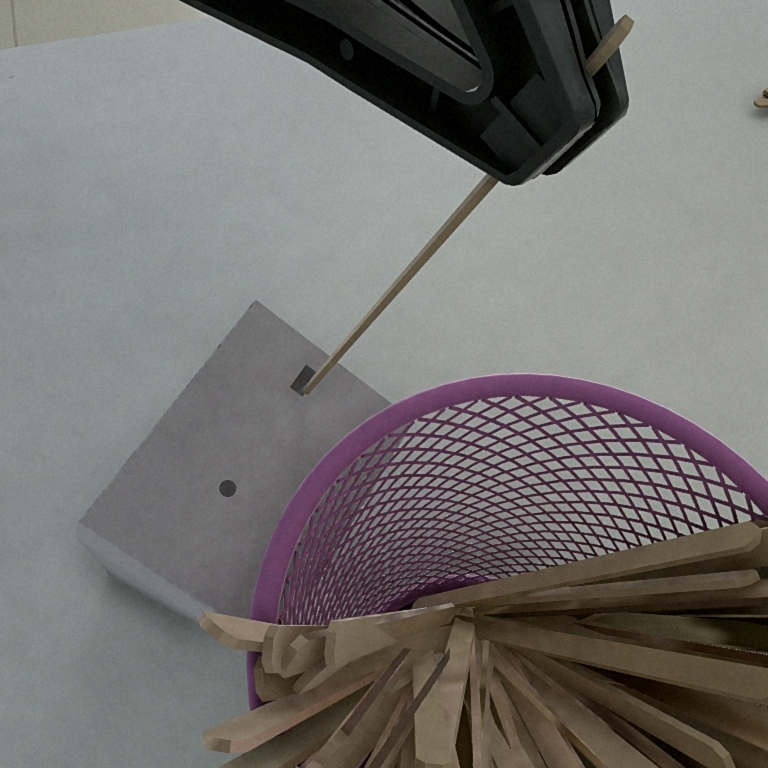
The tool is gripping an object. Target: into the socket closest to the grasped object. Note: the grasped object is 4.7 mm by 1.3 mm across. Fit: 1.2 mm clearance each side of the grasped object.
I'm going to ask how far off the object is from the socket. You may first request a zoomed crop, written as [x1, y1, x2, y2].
[240, 320, 360, 440]
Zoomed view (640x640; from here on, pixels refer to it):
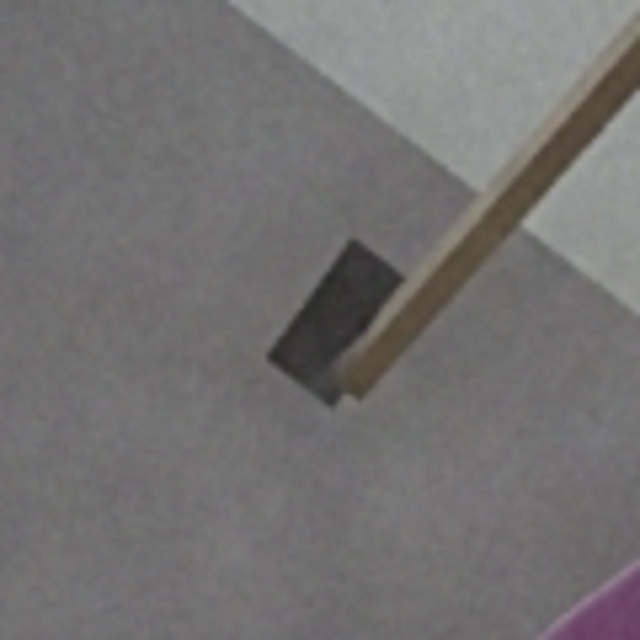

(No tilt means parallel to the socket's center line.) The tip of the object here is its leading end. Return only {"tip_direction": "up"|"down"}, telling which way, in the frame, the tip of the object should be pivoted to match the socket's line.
{"tip_direction": "up"}

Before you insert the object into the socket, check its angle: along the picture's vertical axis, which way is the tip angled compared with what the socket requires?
Down

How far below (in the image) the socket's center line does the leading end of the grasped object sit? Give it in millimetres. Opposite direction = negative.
+2.5

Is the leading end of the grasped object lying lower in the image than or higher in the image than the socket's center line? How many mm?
2.5 mm lower

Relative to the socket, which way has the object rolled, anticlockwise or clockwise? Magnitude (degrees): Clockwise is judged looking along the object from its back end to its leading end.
2.3° anticlockwise

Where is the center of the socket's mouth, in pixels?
[342, 322]

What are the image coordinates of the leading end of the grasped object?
[362, 364]

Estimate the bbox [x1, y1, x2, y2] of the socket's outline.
[264, 236, 419, 409]

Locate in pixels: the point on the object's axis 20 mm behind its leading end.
[522, 182]

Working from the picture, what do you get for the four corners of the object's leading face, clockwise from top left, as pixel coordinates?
[375, 316], [399, 332], [349, 413], [324, 397]

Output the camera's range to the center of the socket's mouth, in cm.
17.4 cm

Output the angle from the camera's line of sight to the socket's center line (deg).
22.8

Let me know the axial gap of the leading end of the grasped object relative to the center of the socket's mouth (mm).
2.5

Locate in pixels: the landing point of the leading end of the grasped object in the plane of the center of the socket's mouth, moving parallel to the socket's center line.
[345, 378]

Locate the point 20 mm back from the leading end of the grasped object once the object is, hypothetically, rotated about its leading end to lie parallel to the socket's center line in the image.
[514, 237]

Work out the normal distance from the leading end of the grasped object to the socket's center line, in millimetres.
2.5
